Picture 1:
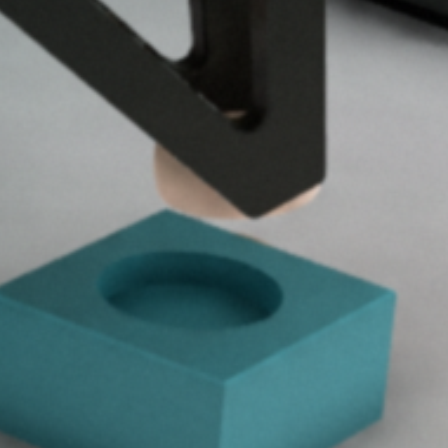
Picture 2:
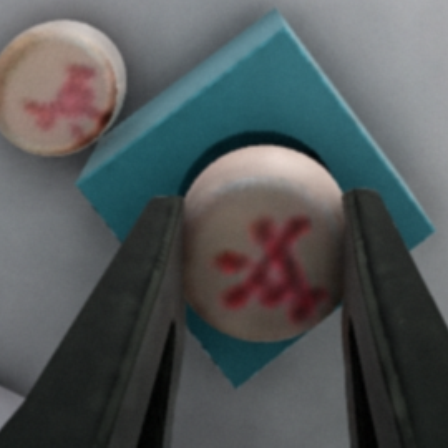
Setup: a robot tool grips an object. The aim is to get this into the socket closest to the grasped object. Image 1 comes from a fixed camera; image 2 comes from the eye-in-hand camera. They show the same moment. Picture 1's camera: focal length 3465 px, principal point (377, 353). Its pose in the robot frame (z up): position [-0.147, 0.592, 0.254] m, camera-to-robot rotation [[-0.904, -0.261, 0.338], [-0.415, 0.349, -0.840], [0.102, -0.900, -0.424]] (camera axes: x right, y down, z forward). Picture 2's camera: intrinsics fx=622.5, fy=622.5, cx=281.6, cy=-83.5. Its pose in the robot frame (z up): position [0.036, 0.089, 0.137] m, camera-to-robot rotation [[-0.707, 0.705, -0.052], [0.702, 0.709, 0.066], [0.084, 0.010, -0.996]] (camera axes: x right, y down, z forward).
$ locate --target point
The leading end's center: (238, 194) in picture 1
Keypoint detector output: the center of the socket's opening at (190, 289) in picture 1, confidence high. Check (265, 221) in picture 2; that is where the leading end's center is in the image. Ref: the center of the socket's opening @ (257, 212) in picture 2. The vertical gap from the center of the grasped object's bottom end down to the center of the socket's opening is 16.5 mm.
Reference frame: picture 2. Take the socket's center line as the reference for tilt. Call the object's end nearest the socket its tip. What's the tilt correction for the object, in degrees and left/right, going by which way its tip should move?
5.0° left
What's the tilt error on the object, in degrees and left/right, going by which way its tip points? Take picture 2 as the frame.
5.0° right
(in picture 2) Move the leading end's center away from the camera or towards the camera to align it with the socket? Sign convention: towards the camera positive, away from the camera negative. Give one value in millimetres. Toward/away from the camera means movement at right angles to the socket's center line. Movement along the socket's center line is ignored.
-6.5
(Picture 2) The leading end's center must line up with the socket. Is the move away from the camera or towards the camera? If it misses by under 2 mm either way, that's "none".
Away
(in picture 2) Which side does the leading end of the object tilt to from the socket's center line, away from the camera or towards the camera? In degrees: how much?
Towards, 4.7°
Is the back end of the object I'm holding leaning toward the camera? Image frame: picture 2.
No.
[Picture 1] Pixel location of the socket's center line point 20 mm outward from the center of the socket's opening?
(200, 174)
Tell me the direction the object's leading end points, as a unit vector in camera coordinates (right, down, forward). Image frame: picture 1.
[0.01, 0.92, 0.39]
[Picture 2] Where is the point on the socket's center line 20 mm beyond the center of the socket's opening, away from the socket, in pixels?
(263, 276)
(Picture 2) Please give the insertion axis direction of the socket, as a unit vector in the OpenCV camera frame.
[-0.08, -0.01, 1.00]
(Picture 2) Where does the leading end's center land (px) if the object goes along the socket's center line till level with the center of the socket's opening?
(260, 176)
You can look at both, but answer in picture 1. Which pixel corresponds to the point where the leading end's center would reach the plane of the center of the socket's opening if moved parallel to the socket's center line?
(230, 288)
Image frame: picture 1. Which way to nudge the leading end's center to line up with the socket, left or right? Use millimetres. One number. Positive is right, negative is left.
-6.4
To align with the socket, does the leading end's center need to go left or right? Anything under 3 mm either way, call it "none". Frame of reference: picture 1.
Left
